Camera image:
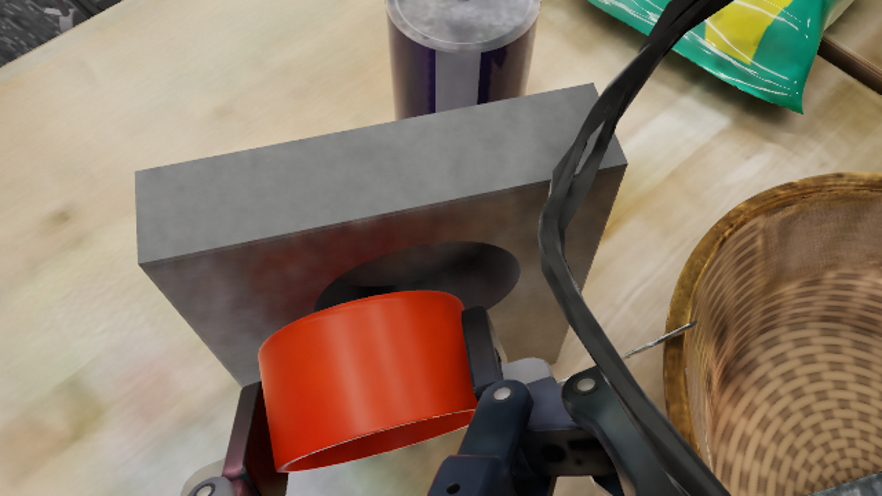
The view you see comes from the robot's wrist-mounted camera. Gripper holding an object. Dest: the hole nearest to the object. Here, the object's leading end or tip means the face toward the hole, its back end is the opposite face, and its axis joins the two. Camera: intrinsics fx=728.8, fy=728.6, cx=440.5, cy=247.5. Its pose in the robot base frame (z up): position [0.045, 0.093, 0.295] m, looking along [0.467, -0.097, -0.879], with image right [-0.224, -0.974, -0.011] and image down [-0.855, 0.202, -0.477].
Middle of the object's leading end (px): [361, 326]
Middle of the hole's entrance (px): [419, 296]
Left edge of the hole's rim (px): [315, 318]
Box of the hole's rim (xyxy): [315, 241, 519, 340]
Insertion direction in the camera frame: [-0.22, -0.86, 0.47]
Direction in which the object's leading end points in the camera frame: [-0.27, -0.91, 0.32]
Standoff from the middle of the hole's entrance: 6.0 mm
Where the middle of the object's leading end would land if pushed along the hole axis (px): [357, 307]

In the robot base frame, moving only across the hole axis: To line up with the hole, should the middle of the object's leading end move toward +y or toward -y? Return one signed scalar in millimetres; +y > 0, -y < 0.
-18.4

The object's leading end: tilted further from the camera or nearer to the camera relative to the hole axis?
Nearer

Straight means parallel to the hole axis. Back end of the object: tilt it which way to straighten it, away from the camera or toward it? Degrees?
Toward the camera, 8.9°

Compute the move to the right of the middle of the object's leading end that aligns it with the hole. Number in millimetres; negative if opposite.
18.4

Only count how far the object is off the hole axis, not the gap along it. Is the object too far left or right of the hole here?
left

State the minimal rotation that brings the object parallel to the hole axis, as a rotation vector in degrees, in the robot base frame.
[0, 9, -3]

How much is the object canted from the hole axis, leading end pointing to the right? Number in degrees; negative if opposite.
-2.5

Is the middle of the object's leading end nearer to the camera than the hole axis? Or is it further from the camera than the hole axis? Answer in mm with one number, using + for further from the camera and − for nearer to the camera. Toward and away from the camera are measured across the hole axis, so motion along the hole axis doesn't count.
-1.1

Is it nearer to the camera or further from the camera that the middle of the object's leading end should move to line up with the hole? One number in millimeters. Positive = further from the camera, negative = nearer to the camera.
1.1

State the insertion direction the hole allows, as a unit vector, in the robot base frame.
[1.00, 0.00, 0.00]

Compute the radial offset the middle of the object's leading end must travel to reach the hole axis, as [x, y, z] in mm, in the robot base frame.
[0.0, -18.4, -0.8]
